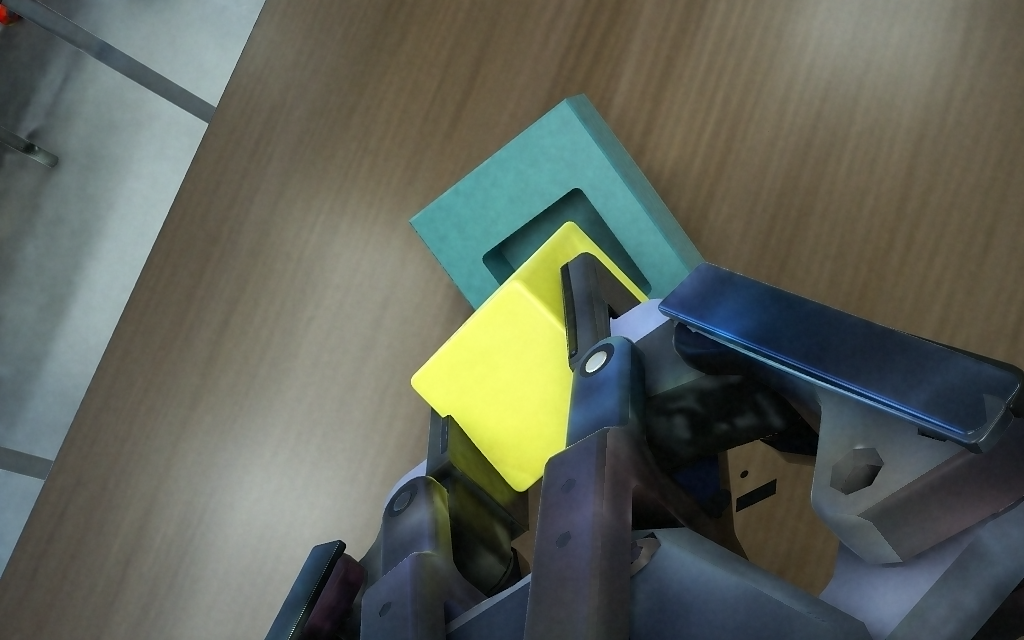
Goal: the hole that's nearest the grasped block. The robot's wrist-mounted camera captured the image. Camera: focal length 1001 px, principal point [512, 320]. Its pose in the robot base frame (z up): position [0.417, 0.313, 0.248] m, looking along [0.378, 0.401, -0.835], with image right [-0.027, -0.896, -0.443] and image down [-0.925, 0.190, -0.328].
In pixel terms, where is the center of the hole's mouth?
[565, 273]
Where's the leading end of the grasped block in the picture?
[571, 305]
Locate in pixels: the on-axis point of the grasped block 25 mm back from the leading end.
[551, 336]
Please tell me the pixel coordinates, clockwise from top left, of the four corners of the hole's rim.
[479, 257], [578, 184], [654, 290], [553, 358]
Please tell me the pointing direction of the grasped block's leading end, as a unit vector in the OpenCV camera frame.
[0.22, -0.27, 0.94]
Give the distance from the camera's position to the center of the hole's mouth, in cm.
24.5 cm
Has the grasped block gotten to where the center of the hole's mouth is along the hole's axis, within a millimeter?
no
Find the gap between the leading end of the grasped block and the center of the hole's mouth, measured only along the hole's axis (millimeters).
11.0 mm
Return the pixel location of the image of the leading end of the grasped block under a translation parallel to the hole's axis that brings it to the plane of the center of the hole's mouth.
[578, 295]
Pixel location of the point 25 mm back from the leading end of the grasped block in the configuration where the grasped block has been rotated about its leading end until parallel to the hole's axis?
[550, 334]
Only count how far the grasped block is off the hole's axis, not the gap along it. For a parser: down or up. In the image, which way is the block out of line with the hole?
down
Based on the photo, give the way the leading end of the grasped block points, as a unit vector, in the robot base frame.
[0.60, 0.13, -0.79]
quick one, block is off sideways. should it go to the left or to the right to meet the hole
to the left
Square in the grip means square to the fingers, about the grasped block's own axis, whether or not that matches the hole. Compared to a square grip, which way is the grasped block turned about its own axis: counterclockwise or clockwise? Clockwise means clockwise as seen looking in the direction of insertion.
counterclockwise
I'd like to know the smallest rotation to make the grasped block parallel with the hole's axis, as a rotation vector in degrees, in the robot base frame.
[0, 1, 0]
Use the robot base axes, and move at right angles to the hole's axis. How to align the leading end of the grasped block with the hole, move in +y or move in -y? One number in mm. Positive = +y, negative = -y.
+1.7
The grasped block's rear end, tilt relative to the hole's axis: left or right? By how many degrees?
0 degrees
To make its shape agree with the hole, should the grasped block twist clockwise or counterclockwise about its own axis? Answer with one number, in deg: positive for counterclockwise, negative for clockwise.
-8
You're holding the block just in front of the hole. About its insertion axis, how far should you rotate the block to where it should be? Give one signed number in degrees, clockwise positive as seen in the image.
+8°
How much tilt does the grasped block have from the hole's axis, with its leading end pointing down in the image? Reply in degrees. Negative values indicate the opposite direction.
-1
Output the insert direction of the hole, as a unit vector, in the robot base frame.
[0.59, 0.13, -0.80]
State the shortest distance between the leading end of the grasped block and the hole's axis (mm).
6.1 mm
